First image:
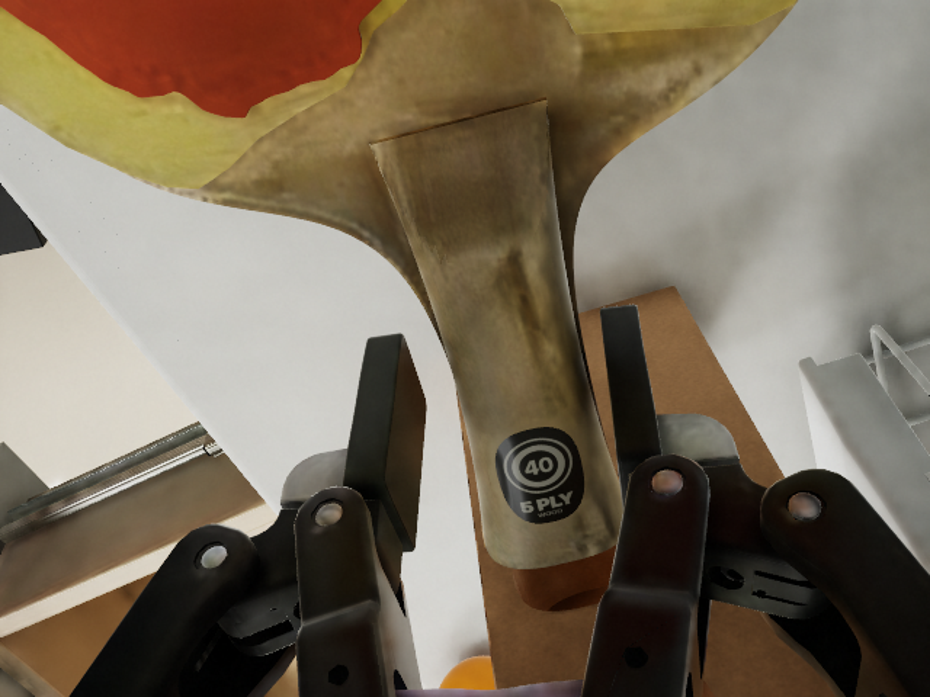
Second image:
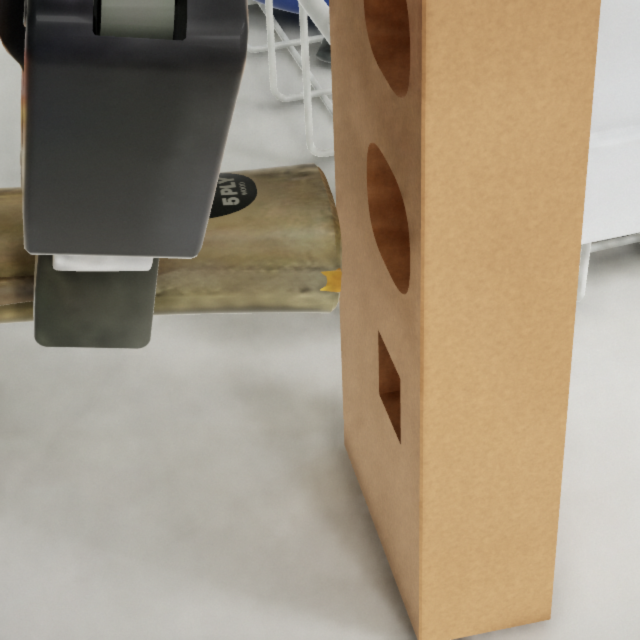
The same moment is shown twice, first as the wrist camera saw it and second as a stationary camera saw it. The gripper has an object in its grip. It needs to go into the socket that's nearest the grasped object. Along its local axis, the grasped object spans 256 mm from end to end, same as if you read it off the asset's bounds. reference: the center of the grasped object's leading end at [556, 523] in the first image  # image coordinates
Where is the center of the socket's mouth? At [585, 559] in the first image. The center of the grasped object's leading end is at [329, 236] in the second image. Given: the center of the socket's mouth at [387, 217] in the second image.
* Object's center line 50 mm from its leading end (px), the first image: [521, 354]
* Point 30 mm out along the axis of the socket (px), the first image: [555, 466]
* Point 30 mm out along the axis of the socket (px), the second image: [247, 239]
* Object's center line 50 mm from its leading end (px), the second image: [85, 246]
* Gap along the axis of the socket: 13.4 mm
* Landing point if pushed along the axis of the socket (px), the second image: [392, 227]
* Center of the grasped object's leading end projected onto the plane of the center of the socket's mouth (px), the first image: [569, 563]
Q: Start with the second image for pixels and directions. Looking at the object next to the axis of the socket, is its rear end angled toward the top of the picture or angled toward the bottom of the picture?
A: Up
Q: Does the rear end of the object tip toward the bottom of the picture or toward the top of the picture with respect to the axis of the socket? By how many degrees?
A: Up, 6°
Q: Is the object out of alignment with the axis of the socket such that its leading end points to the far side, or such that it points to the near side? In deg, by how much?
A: Near side, 1°
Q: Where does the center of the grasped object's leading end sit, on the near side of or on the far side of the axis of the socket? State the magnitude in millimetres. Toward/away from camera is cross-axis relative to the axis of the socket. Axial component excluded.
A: Near side, 3.3 mm
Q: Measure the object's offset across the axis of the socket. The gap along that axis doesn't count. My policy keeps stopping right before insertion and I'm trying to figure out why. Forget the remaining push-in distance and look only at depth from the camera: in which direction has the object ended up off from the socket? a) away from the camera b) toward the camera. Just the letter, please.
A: b
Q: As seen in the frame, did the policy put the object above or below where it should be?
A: Below
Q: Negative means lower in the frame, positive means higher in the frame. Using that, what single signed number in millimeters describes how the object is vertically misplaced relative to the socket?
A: -2.1 mm
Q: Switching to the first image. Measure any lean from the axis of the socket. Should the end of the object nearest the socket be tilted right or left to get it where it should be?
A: right
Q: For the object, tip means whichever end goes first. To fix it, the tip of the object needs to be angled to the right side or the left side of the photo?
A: It needs to be angled to the right side.
